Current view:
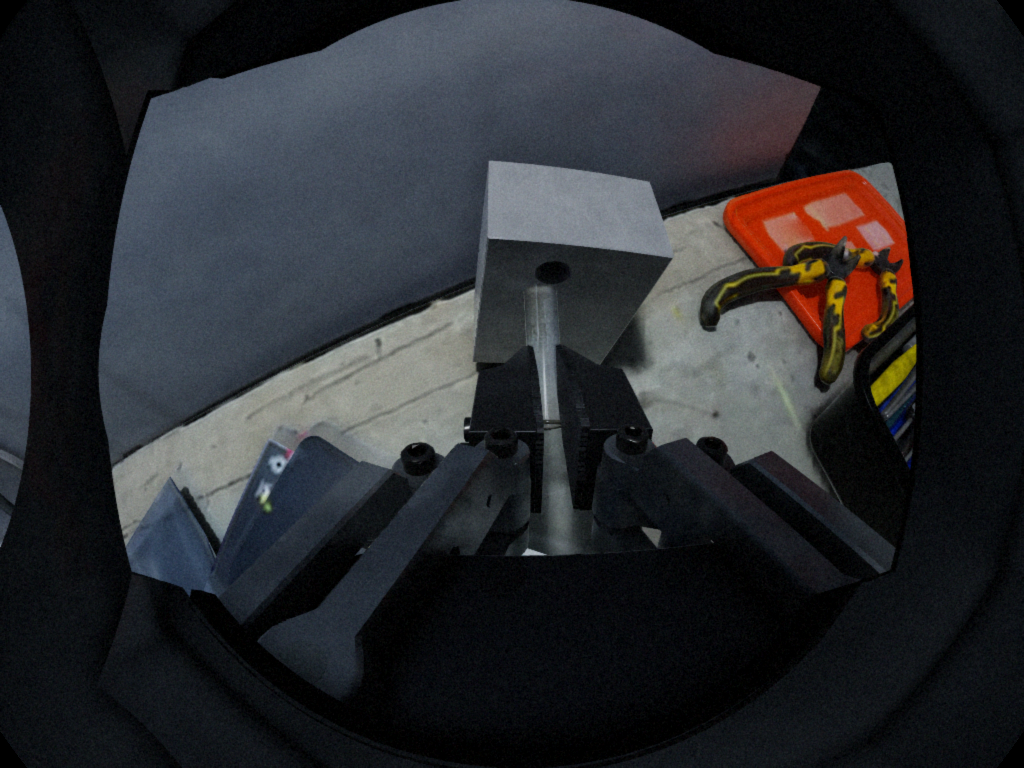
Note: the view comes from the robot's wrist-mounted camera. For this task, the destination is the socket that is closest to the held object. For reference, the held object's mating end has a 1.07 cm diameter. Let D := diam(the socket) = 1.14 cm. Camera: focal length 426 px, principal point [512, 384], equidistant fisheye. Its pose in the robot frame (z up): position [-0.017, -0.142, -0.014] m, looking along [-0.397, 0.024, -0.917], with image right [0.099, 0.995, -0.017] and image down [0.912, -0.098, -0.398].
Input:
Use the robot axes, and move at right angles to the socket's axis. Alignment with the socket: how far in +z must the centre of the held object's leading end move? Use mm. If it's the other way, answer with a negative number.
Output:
8.4
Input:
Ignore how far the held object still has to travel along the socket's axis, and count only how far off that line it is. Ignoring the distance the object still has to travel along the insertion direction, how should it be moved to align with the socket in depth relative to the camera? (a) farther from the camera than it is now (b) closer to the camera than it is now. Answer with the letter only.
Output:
b
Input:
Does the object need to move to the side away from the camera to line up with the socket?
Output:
No
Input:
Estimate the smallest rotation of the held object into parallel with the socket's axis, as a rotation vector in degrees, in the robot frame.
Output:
[-1, -7, 0]
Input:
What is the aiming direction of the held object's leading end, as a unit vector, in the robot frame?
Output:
[-0.99, 0.07, 0.12]
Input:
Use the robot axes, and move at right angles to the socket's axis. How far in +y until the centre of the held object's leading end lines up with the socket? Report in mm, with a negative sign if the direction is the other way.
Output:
3.7
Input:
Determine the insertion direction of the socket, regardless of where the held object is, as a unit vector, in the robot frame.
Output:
[-1.00, 0.08, 0.00]
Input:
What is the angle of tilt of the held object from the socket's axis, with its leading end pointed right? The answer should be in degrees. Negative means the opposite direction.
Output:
1
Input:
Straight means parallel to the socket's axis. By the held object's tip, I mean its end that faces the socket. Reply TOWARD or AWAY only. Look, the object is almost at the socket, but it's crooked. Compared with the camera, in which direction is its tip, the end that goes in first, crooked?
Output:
TOWARD
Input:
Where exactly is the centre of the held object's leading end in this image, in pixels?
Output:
[540, 291]
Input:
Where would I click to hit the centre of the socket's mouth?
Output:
[552, 272]
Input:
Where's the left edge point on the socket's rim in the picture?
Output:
[534, 274]
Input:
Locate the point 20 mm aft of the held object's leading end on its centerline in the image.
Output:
[543, 349]
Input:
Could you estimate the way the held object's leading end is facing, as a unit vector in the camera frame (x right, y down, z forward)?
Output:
[-0.03, -0.96, 0.28]
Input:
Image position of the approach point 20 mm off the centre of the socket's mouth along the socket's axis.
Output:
[558, 327]
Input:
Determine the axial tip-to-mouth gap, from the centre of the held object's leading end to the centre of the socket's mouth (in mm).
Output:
1.1 mm
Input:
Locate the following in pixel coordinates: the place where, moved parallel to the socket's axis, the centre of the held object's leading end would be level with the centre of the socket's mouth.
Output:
[539, 289]
